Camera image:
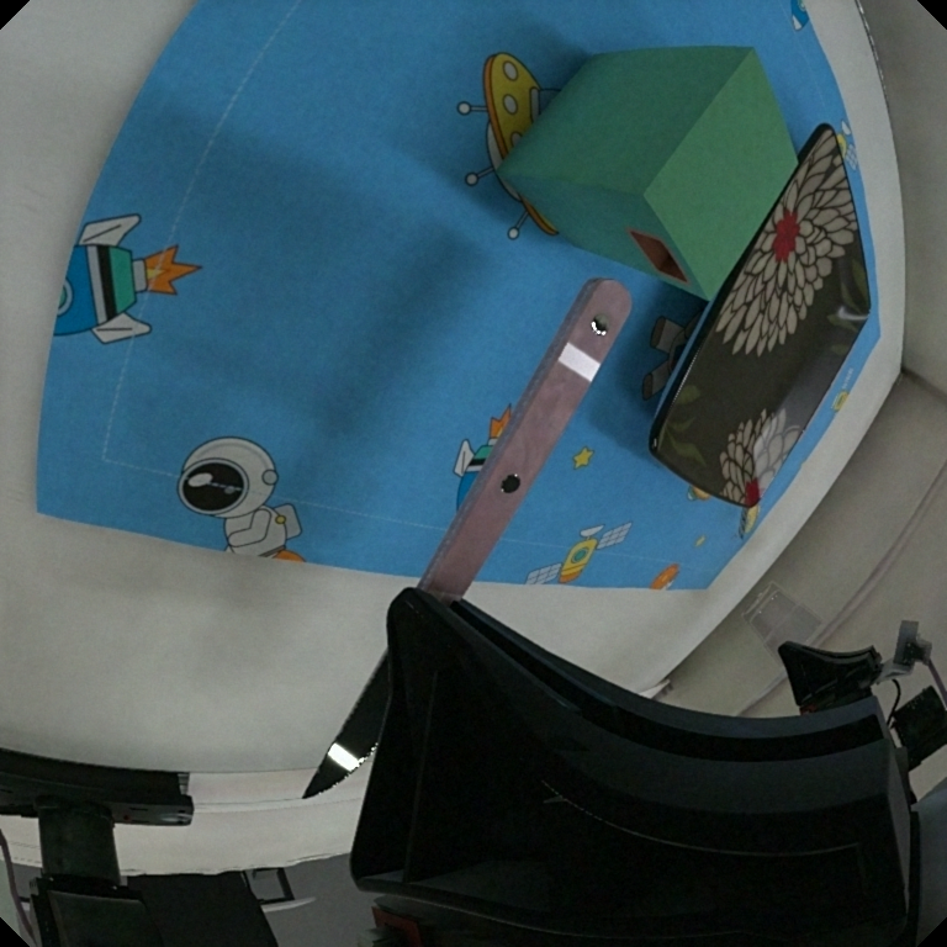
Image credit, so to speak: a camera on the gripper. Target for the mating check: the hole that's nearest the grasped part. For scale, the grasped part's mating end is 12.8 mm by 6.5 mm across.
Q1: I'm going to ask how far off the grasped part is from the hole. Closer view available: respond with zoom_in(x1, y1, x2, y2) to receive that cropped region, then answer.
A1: zoom_in(540, 160, 790, 410)
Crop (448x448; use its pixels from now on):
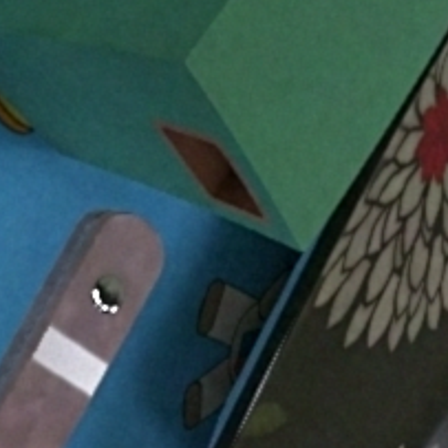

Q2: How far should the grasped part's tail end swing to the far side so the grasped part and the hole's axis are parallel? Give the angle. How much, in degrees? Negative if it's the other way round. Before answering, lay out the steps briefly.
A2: If it were straight, the grasped part would be seen about 76° from end-on
It's seen about 74° from end-on
Its tail end leans 76 - 74 = 2° to the near side, so its leading end points to the far side
Answer: 2

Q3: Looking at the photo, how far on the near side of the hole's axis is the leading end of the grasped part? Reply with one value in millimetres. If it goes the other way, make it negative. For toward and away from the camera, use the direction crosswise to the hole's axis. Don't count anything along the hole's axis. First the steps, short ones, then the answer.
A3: Leading end at (134, 219), hole at (214, 173)
Gap along the axis ≈ 12.3 mm
Pushed straight in, it lands at (181, 154)
Its miss has a component of 4.0 px to the far side
Scale that way ≈ 2.25 px/mm
Offset = 4.0 / 2.25 = 1.8 mm
Answer: -1.8

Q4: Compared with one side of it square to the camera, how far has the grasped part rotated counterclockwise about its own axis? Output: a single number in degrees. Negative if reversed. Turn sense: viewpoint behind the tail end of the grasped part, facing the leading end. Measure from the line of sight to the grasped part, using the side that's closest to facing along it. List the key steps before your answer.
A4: Across its leading end, its midline runs from (113, 201) to (155, 235)
Square to the camera, that would run from (106, 203) to (162, 234)
So it's rolled about 34° clockwise
Answer: -34

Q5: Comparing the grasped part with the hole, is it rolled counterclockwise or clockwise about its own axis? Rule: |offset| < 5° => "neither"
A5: counterclockwise

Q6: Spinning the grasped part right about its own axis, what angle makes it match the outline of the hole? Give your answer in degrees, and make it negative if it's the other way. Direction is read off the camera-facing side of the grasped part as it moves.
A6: 13

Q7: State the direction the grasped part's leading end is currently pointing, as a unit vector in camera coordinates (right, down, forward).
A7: [0.47, -0.85, -0.25]

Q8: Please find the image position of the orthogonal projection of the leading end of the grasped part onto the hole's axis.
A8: (167, 238)
